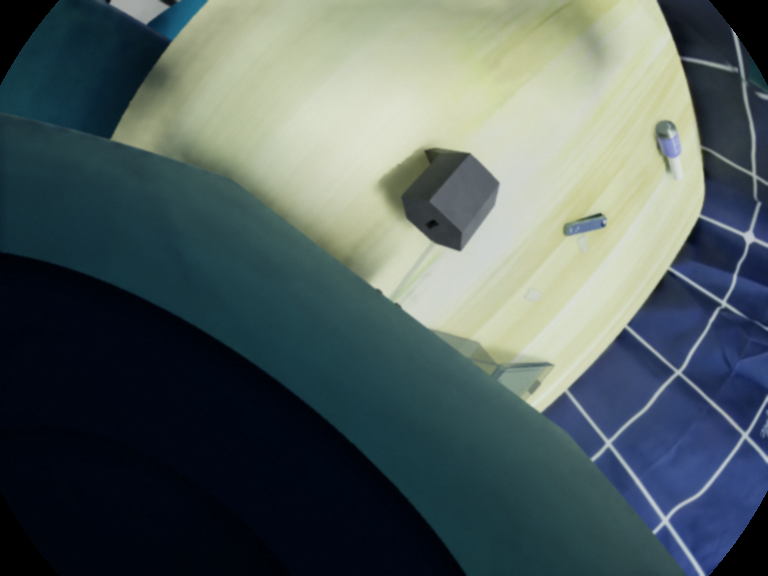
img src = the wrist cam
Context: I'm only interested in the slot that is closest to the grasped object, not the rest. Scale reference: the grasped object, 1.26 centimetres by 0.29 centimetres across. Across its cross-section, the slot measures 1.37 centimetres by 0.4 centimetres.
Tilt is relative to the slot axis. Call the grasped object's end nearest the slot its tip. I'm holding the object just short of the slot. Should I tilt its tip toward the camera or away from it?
Away from the camera.

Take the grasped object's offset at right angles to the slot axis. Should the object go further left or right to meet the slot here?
left

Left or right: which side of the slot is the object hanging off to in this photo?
right

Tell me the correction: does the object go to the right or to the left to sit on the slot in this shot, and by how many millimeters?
To the left, 6.9 millimeters
